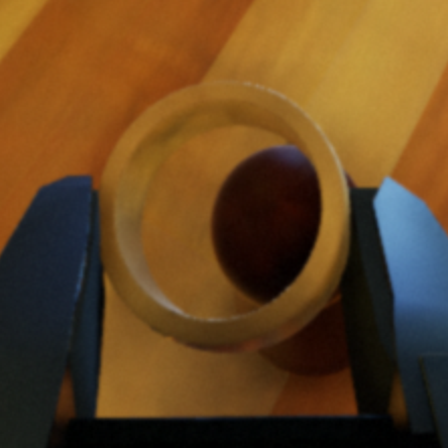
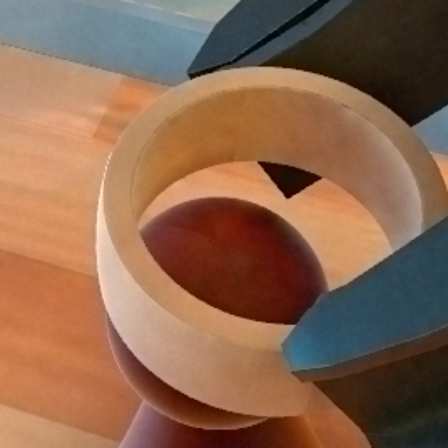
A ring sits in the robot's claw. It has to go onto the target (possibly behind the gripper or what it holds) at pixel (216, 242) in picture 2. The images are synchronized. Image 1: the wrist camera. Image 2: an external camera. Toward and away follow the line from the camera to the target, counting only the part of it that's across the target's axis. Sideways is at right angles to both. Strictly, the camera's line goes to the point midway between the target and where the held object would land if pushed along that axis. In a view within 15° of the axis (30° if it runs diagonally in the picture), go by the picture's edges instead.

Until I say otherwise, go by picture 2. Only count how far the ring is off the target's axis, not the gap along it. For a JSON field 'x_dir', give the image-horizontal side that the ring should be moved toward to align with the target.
left
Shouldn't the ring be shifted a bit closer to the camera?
No
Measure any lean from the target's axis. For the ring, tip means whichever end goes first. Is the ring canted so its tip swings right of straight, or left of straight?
Left
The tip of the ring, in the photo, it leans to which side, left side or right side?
left
